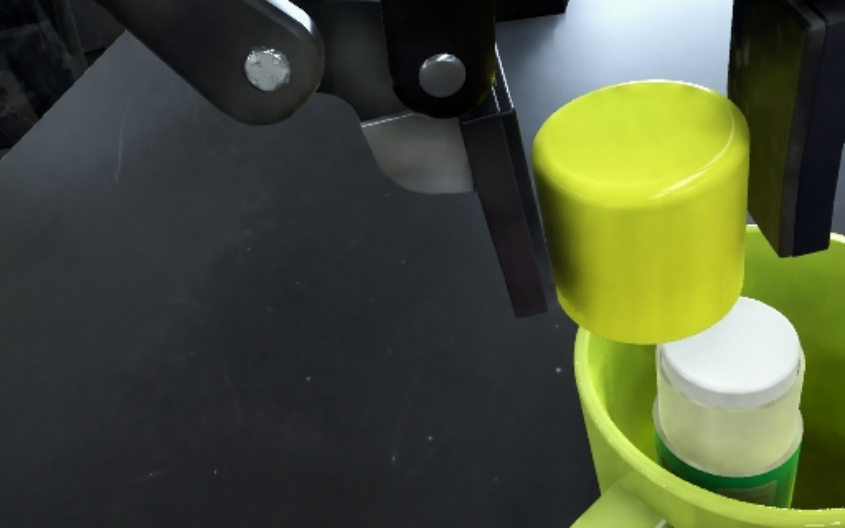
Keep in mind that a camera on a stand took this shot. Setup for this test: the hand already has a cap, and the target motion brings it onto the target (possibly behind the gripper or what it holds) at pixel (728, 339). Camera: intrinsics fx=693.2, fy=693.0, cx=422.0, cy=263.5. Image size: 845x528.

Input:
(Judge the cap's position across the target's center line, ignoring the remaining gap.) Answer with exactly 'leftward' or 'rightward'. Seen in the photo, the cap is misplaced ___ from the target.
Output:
leftward
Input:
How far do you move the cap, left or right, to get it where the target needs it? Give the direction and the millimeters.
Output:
14 mm right
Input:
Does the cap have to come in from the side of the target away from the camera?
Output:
No
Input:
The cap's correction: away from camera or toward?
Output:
Away from the camera.
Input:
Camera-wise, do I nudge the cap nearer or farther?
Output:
farther
